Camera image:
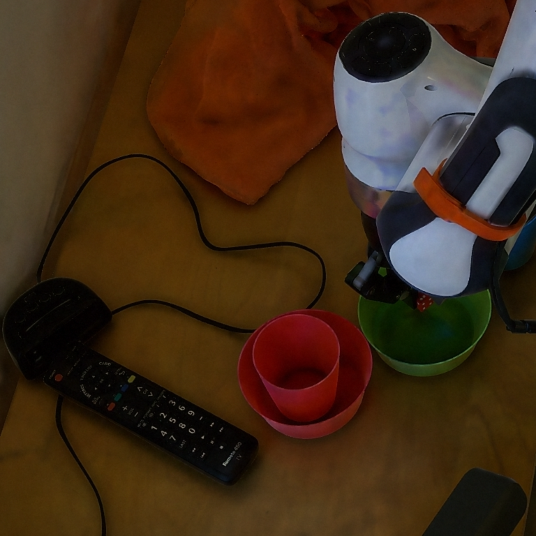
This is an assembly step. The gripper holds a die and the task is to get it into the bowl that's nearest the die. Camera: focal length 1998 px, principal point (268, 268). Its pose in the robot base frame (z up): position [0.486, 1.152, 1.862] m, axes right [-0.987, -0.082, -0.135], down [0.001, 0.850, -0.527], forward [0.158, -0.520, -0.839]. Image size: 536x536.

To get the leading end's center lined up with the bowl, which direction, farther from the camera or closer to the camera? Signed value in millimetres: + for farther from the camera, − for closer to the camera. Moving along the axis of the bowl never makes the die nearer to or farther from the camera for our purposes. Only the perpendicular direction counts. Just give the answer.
-1

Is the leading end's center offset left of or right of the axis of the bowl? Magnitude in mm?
left, 1 mm

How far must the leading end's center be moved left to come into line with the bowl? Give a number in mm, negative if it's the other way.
-1

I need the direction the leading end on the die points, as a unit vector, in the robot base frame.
[-0.01, -0.01, -1.00]

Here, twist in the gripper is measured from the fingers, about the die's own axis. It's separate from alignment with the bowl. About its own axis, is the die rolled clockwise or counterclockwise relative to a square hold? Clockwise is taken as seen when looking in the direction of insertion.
clockwise

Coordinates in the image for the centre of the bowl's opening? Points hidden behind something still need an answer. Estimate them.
(424, 307)

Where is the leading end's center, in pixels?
(422, 302)

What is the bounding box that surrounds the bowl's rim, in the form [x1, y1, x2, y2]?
[359, 252, 490, 365]

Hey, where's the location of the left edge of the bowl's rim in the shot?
(358, 316)

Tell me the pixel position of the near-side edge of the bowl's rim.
(432, 364)

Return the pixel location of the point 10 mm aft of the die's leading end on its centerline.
(422, 296)

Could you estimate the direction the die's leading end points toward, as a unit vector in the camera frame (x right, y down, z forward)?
[0.14, 0.52, 0.84]

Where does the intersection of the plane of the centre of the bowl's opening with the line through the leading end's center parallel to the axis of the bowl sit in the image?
(423, 306)

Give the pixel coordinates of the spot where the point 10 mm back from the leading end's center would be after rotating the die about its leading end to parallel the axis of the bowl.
(422, 296)

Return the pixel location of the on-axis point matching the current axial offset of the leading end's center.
(423, 303)
